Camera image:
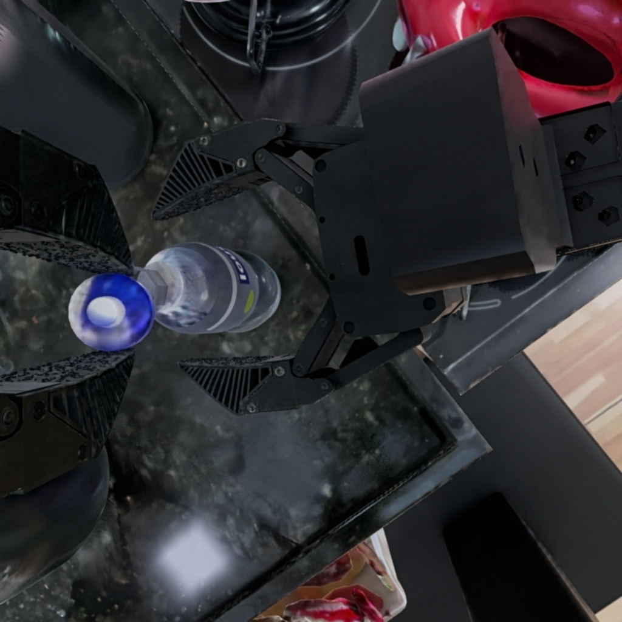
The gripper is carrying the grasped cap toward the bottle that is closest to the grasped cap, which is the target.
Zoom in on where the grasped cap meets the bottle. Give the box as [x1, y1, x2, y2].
[30, 210, 230, 410]
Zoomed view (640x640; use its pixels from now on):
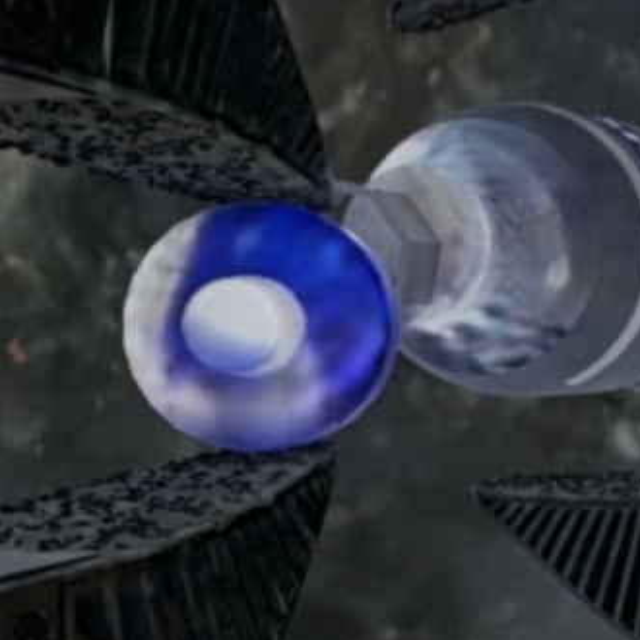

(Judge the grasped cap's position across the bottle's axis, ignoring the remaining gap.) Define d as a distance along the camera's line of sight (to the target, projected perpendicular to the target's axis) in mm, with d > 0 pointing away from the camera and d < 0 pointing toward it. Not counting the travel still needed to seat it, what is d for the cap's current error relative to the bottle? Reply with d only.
-8.1

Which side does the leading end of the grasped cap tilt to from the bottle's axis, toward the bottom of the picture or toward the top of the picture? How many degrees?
Down, 1.8°

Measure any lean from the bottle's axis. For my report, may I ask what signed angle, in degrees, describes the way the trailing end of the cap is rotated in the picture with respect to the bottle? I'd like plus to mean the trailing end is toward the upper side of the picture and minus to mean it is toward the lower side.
+1.8°

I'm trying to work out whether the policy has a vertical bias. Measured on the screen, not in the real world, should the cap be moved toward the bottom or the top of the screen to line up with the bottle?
Top

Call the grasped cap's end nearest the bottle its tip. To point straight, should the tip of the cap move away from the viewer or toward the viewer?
toward

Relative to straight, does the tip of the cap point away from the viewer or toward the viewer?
away
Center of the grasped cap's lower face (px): (278, 327)
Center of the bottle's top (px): (332, 260)
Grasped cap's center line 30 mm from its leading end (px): (232, 324)
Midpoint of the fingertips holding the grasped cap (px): (286, 326)
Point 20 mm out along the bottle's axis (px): (265, 257)
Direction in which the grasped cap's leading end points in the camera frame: [-0.21, 0.01, 0.98]
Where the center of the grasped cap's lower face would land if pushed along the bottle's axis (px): (386, 321)
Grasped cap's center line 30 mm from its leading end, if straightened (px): (142, 334)
